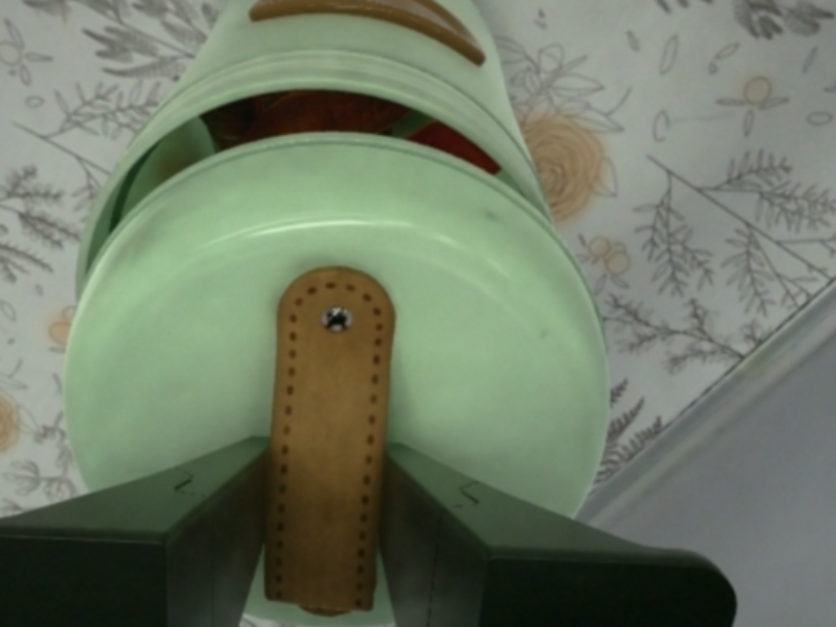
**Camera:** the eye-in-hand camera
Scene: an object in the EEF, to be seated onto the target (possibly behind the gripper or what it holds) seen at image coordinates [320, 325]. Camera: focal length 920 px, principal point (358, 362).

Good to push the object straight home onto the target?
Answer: No. Move the object 5 mm left and 11 mm closer to the camera. Then guide it straight on.

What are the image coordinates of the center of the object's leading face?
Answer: (338, 385)

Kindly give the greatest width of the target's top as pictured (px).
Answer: 495 px

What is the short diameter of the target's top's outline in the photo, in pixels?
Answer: 431 px

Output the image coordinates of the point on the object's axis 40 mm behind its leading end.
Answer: (328, 514)

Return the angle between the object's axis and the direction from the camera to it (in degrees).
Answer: 35 degrees

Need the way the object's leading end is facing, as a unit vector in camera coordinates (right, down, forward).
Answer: [0.02, -0.55, 0.83]

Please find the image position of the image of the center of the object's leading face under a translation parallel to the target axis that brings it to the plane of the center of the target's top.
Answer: (339, 371)
